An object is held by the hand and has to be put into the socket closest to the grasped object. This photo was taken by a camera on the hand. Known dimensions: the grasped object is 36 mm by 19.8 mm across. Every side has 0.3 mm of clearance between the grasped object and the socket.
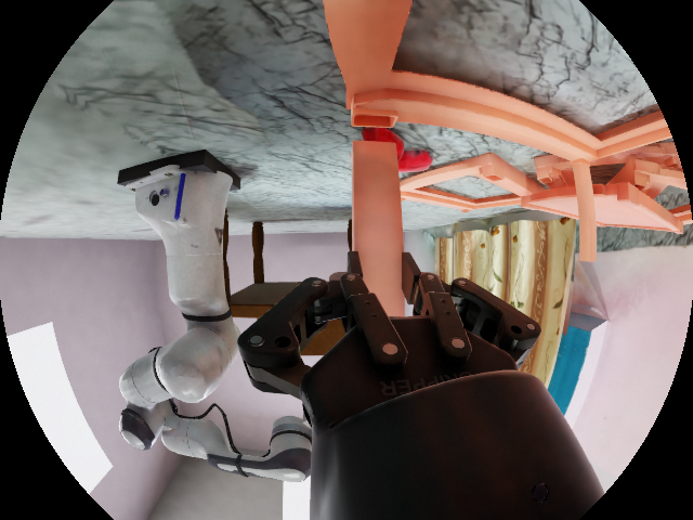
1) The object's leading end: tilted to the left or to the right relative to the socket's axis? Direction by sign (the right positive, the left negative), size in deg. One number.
0
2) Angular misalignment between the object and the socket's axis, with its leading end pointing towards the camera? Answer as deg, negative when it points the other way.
-10
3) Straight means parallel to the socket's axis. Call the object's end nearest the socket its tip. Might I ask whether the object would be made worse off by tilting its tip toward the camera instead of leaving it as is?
No
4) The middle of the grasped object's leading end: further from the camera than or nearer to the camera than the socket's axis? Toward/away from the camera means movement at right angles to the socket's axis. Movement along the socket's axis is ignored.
nearer
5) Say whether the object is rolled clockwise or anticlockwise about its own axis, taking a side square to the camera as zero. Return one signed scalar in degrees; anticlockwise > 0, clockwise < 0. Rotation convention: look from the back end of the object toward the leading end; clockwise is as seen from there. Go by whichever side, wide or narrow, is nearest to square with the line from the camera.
-10
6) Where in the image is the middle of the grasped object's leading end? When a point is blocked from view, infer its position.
(373, 147)
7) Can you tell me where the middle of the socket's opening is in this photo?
(374, 121)
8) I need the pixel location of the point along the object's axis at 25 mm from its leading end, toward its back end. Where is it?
(374, 173)
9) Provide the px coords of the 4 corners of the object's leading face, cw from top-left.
(352, 140), (396, 142), (391, 155), (351, 152)
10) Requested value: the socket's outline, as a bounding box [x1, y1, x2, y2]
[353, 115, 394, 126]
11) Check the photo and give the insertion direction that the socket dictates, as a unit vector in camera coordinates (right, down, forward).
[-0.02, -1.00, -0.05]
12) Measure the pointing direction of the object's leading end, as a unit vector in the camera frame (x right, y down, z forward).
[0.00, -0.99, 0.12]
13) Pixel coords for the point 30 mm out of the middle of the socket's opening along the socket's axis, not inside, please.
(375, 149)
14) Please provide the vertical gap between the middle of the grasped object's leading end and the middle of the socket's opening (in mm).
31
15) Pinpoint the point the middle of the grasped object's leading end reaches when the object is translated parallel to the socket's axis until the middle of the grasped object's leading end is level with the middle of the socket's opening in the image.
(371, 117)
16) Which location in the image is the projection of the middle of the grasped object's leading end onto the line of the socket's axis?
(375, 150)
